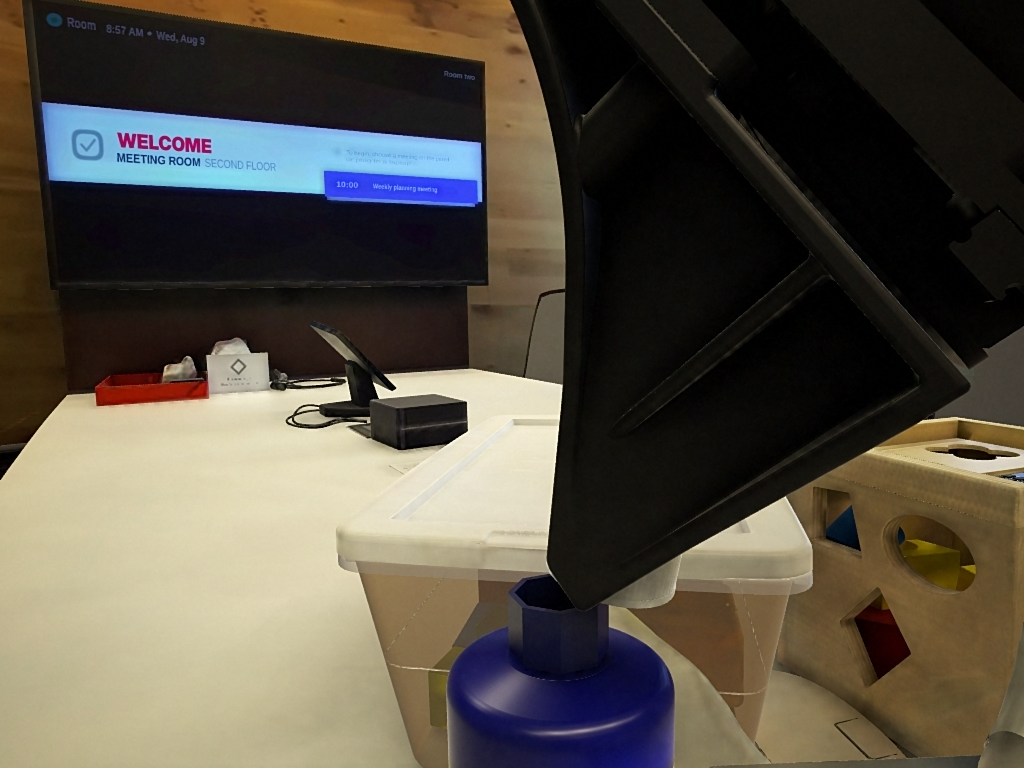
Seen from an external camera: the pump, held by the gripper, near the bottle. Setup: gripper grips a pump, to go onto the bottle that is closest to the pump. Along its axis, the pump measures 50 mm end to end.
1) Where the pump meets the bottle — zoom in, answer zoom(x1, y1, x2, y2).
zoom(410, 410, 760, 760)
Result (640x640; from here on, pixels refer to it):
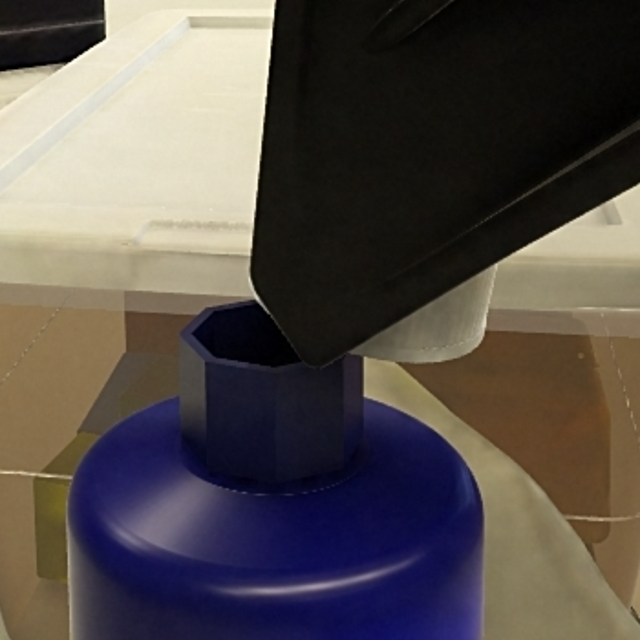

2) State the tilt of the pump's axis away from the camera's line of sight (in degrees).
66

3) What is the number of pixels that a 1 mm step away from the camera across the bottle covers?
3.4

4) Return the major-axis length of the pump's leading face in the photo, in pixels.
241

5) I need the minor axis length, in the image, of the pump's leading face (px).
99

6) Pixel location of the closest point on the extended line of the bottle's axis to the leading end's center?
(270, 293)

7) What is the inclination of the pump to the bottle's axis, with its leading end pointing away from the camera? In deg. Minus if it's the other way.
3

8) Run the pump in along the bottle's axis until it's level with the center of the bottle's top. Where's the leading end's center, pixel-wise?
(365, 342)

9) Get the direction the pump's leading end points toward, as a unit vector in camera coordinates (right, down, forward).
[-0.16, 0.97, 0.18]

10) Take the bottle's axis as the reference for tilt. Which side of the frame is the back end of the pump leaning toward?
Right

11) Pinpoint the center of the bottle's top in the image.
(270, 332)

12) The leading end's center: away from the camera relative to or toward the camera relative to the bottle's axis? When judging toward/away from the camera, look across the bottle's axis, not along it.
Toward
